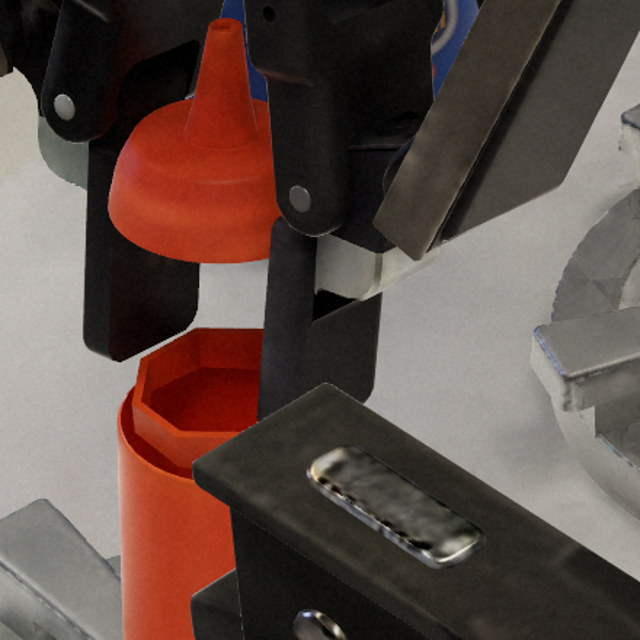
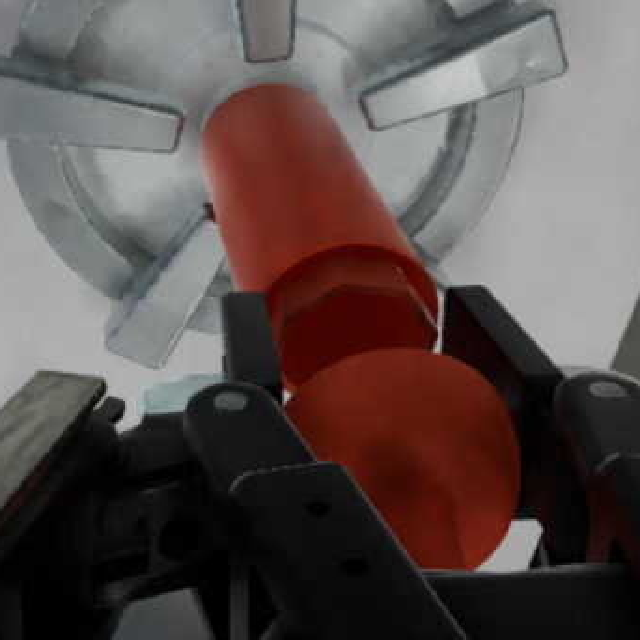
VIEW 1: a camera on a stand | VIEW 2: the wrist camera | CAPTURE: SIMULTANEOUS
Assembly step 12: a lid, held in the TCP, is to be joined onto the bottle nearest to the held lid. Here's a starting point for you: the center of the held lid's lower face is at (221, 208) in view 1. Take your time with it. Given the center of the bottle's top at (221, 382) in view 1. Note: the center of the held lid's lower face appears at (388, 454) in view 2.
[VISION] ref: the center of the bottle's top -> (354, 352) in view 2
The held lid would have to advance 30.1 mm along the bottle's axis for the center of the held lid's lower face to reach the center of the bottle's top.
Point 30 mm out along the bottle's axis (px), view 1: (206, 232)
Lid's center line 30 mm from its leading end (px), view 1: (215, 37)
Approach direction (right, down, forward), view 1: [0.07, 0.77, 0.64]
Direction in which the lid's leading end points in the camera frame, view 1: [0.02, 0.84, 0.54]
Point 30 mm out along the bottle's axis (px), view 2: (398, 483)
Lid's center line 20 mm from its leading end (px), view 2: (421, 556)
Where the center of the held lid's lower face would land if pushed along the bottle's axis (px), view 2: (345, 324)
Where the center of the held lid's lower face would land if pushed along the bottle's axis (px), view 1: (236, 358)
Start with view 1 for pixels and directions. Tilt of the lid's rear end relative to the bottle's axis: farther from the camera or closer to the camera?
Farther
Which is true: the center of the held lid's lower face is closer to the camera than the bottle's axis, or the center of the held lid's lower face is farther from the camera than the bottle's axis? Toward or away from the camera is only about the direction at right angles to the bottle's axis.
Farther
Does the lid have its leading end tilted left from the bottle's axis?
Yes
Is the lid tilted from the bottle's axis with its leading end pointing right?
No
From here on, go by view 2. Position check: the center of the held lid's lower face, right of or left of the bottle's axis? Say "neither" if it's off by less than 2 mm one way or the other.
neither
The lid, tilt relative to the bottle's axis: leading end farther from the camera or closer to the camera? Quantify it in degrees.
Farther, 8 deg
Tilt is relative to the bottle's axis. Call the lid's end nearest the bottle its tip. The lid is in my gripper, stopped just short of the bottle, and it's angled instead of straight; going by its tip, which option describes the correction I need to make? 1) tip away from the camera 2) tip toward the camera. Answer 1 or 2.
2
